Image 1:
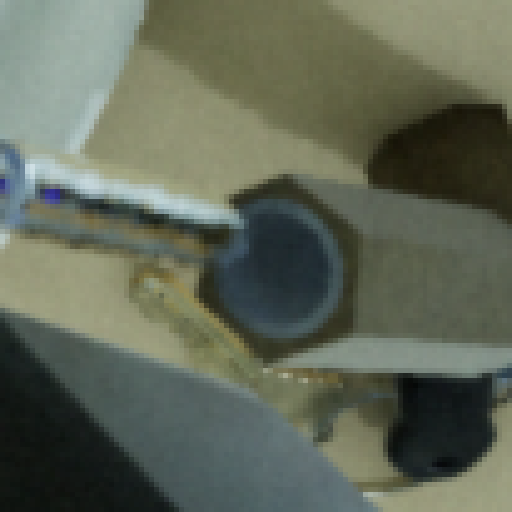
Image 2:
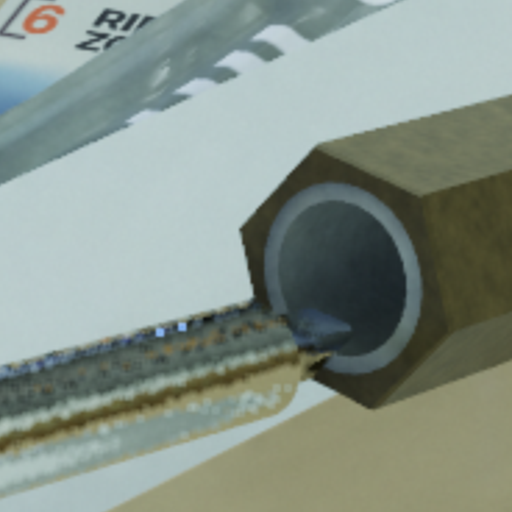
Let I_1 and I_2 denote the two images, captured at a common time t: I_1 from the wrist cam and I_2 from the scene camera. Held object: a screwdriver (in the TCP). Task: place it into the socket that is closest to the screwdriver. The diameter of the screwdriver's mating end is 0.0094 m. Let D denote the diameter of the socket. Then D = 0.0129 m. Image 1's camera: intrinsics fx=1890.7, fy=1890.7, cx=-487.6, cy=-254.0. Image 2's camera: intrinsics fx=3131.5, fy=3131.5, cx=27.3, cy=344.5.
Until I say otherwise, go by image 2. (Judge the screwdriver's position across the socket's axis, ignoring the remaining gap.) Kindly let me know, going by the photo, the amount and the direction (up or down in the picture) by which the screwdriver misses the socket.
Down, 4.4 mm

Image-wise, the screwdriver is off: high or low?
Low

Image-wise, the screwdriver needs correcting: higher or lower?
Higher

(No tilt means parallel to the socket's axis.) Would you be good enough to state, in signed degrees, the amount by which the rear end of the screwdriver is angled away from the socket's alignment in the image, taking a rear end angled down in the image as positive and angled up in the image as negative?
-2°

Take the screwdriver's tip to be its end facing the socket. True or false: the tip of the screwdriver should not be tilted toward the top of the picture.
False

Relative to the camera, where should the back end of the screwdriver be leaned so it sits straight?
Toward the camera
